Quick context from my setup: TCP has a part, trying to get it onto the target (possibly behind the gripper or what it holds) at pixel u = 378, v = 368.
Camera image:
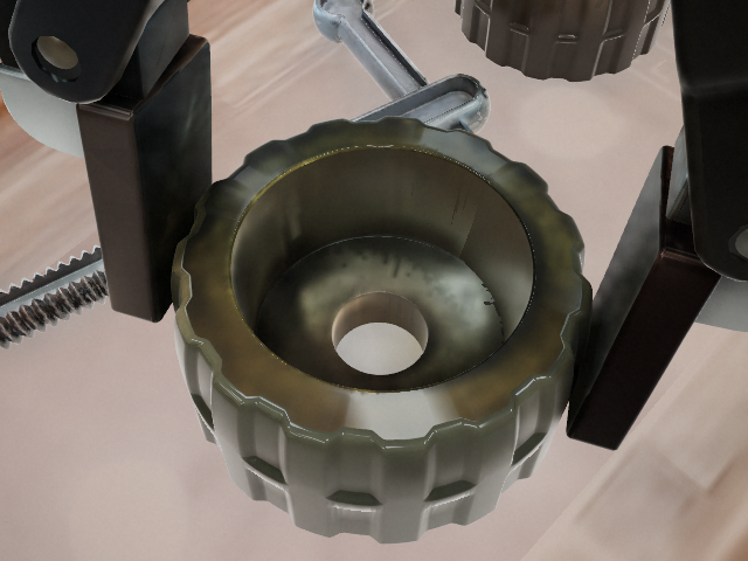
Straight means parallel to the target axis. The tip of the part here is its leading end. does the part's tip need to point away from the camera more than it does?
yes

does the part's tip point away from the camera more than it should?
no

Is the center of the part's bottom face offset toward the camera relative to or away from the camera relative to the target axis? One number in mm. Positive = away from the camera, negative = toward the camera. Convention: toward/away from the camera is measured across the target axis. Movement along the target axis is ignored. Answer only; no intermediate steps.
-1

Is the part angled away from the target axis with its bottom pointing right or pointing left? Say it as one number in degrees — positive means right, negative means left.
+1
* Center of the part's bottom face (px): [379, 363]
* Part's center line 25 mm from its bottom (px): [381, 275]
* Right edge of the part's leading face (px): [563, 374]
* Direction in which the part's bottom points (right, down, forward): [-0.01, 0.58, 0.81]
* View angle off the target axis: 25°
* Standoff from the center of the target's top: 3 mm
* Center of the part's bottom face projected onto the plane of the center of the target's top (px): [378, 371]
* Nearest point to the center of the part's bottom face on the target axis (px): [378, 360]
